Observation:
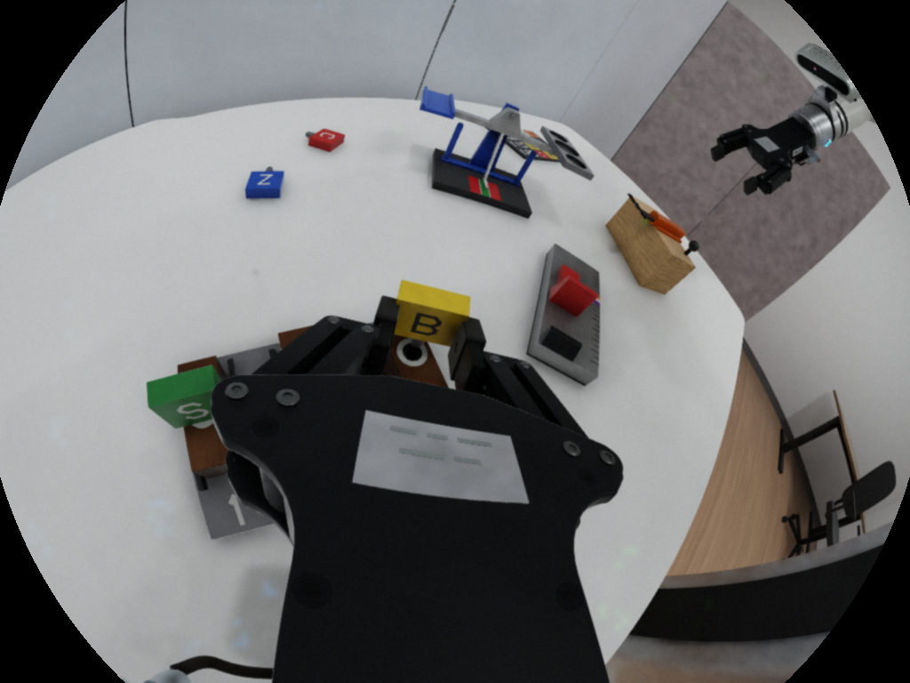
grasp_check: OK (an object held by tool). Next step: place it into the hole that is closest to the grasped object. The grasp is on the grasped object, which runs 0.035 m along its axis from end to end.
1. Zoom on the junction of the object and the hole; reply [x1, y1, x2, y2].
[360, 300, 460, 400]
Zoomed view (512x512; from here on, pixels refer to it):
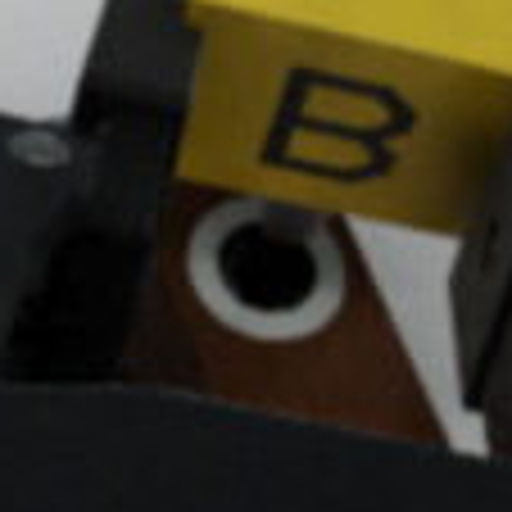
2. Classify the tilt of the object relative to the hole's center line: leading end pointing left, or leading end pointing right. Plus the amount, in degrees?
right, 3 deg
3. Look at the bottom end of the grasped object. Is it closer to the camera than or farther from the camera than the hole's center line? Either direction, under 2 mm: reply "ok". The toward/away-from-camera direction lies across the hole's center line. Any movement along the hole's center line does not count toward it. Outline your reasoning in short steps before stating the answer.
Leading end at [288, 223], hole at [267, 267]
Gap along the axis ≈ 2.1 mm
Pushed straight in, it lands at [281, 235]
Its miss has a component of 34.6 px farther from the camera
Scale that way ≈ 9.65 px/mm
Offset = 34.6 / 9.65 = 3.6 mm
Answer: farther
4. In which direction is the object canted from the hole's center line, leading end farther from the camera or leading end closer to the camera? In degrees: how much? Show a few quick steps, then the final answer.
If it were straight, the object would be seen about 34° from end-on
It's seen about 30° from end-on
Its tail end leans 34 - 30 = 4° closer to the camera, so its leading end points farther from the camera
Answer: farther, 4 deg
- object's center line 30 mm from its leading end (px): [368, 28]
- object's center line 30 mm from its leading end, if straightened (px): [397, 17]
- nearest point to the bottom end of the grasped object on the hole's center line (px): [273, 255]
